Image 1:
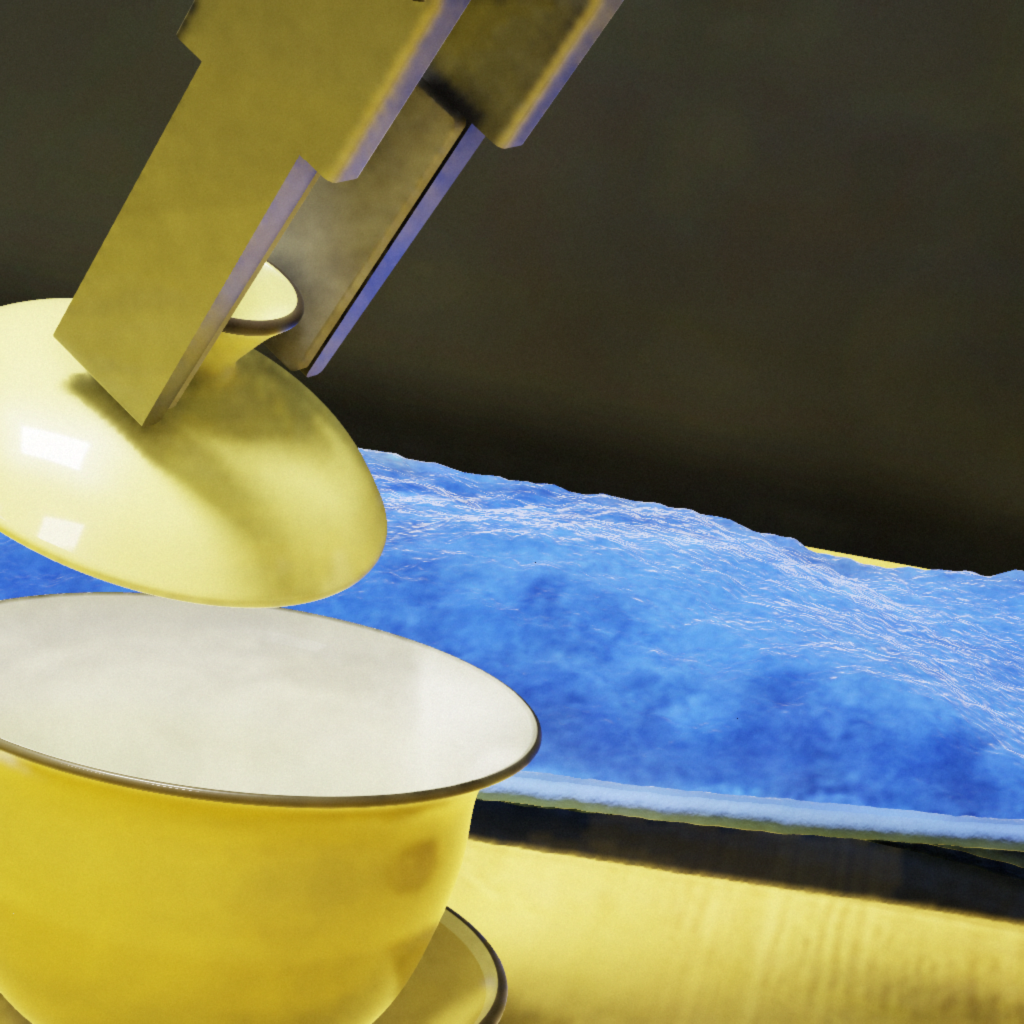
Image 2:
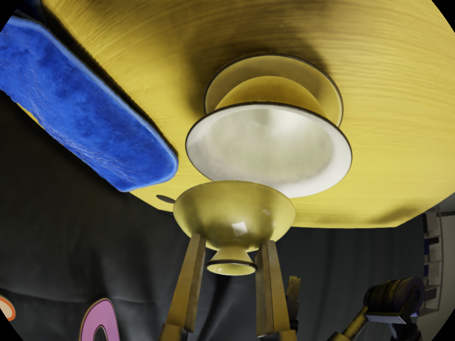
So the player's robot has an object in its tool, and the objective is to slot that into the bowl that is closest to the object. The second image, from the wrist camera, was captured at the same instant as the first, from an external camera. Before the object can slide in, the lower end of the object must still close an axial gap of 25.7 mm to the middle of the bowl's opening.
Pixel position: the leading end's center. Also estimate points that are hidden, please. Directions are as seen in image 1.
[143, 459]
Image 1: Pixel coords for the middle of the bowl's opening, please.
[226, 686]
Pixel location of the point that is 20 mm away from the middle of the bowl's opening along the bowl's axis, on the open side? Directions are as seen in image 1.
[244, 550]
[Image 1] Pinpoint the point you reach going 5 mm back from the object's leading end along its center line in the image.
[154, 431]
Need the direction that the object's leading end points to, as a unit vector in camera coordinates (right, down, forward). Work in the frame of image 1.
[-0.36, 0.82, 0.44]
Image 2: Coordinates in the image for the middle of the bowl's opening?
[266, 167]
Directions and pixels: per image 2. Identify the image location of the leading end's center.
[233, 220]
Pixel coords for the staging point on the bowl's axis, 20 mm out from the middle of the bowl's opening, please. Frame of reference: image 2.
[262, 202]
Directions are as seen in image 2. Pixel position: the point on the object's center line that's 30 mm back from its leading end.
[231, 266]
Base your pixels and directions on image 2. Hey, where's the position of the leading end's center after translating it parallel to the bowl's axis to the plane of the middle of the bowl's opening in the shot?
[240, 183]
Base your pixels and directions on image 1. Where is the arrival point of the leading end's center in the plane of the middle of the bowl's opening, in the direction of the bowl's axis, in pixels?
[123, 625]
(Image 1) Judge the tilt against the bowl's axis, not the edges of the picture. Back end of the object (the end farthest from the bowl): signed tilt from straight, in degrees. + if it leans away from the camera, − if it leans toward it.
-16°
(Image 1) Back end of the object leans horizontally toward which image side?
Right
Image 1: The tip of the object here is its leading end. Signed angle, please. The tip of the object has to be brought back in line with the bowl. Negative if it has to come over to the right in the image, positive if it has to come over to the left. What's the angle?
-12°
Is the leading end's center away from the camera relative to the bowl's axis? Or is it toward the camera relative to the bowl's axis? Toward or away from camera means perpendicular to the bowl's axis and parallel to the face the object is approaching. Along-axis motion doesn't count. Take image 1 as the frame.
Away
